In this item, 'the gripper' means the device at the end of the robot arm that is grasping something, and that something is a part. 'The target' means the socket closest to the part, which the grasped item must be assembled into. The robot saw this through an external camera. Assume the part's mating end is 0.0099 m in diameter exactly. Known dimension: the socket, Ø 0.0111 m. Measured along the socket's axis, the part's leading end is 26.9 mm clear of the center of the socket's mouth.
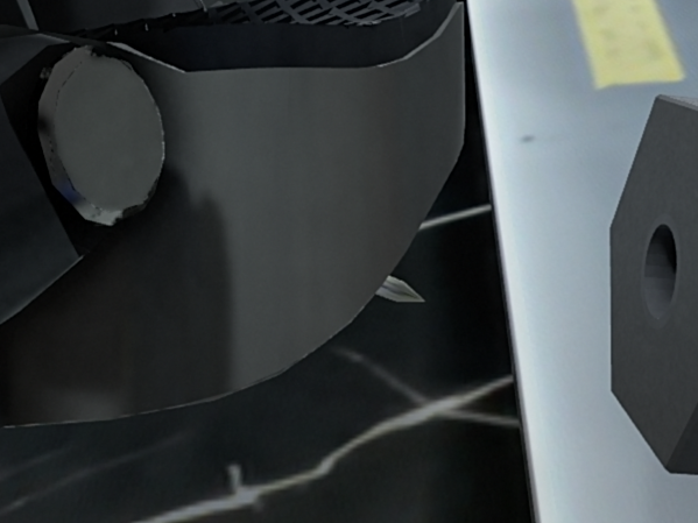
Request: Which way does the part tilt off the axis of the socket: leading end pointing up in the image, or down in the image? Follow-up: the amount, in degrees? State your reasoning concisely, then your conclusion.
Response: Leading end at (425, 301)
10 mm back along its center line: (345, 270)
If it were straight, that would be at (339, 294)
The difference has a component of 24.1 px up in the image
At about 8.64 px/mm, that's 24.1 / 8.64 = 2.8 mm
Its back end leans asin(2.8 / 10) = 16° that way, so its leading end points down in the image
Answer: Down, 16°
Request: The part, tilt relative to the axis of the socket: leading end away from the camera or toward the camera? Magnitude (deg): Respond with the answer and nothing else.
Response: Toward, 3°
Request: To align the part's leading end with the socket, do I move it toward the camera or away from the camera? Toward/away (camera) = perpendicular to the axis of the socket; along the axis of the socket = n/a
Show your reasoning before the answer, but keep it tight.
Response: Leading end at (425, 301), socket at (659, 271)
Gap along the axis ≈ 26.9 mm
Pushed straight in, it lands at (646, 319)
Its miss has a component of 9.9 px away from the camera
Scale that way ≈ 2.8 px/mm
Offset = 9.9 / 2.8 = 3.5 mm
Answer: Toward
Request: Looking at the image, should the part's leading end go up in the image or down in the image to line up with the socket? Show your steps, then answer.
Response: Leading end at (425, 301), socket at (659, 271)
Gap along the axis ≈ 26.9 mm
Pushed straight in, it lands at (646, 319)
Its miss has a component of 49.4 px down in the image
Scale that way ≈ 8.45 px/mm
Offset = 49.4 / 8.45 = 5.8 mm
Answer: Up
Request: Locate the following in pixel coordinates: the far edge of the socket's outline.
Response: (644, 270)
